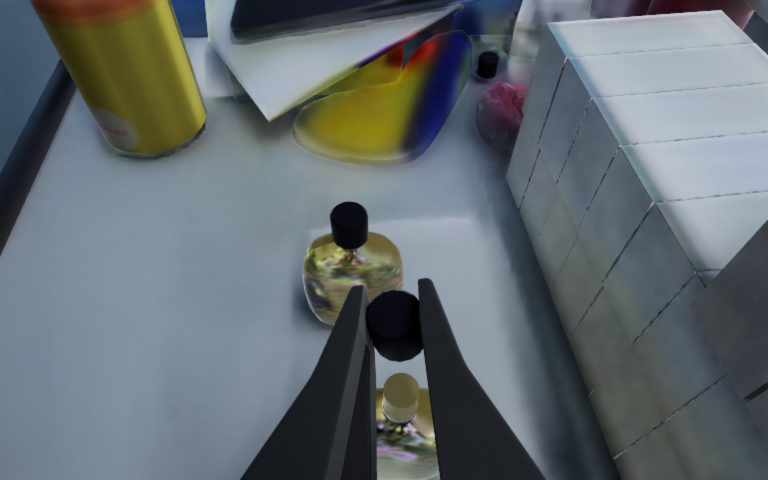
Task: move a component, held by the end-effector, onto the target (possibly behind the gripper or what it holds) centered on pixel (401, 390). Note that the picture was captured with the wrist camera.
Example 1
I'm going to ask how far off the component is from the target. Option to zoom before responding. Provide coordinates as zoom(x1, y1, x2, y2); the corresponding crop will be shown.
zoom(320, 270, 460, 410)
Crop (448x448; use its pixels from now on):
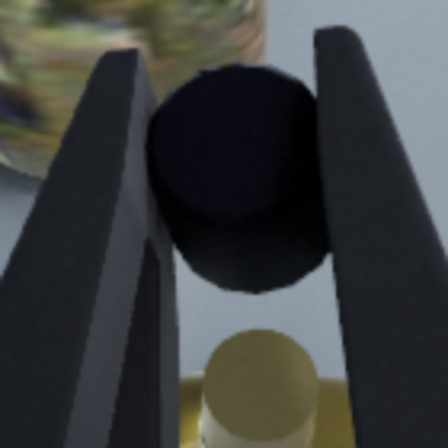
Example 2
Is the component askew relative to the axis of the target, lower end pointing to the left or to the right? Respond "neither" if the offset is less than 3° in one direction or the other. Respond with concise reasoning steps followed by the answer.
Lower end at [256, 212]
10 mm back along its center line: [241, 160]
If it were straight, that would be at [259, 154]
The difference has a component of 17.6 px to the left
At about 12.38 px/mm, that's 17.6 / 12.38 = 1.4 mm
Its upper end leans asin(1.4 / 10) = 8° that way, so its lower end points to the right
Final answer: right
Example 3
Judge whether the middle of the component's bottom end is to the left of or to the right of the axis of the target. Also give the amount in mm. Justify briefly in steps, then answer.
Lower end at [256, 212], target at [260, 384]
Gap along the axis ≈ 29.5 mm
Pushed straight on, it lands at [249, 349]
Its miss has a component of 13.3 px to the left
Scale that way ≈ 10.11 px/mm
Offset = 13.3 / 10.11 = 1.3 mm
Final answer: left, 1.3 mm
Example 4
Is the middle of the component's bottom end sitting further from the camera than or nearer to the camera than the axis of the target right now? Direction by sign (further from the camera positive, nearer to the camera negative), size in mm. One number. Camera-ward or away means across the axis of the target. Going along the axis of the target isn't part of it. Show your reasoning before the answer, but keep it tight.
Lower end at [256, 212], target at [260, 384]
Gap along the axis ≈ 29.5 mm
Pushed straight on, it lands at [249, 349]
Its miss has a component of 33.4 px further from the camera
Scale that way ≈ 9.7 px/mm
Offset = 33.4 / 9.7 = 3.4 mm
Final answer: 3.4
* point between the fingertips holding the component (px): [237, 75]
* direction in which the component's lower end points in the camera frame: [0.15, 0.57, 0.81]
